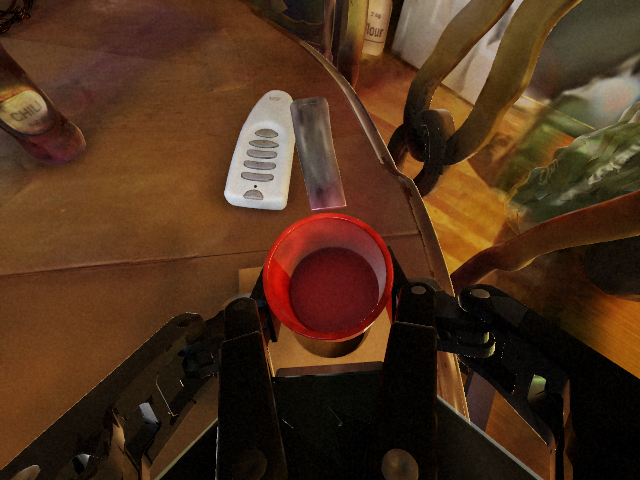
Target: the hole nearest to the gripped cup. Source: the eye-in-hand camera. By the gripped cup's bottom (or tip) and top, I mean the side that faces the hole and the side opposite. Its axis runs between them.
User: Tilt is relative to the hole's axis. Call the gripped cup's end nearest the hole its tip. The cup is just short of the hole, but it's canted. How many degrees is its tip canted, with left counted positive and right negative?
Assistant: -10°
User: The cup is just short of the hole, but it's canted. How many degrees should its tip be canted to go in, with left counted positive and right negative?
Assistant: +10°
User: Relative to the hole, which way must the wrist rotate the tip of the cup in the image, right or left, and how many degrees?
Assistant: Left, 10 degrees
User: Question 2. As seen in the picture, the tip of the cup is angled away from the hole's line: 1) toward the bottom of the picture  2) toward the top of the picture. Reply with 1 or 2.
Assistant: 2
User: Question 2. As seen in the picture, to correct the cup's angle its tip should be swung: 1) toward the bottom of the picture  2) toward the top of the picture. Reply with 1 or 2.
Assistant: 1
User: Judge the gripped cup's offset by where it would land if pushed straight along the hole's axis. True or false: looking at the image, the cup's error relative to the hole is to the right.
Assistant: False
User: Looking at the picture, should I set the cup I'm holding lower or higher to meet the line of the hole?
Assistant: lower
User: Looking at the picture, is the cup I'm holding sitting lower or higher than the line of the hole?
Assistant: higher
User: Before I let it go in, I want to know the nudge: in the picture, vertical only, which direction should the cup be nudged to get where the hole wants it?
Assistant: Down
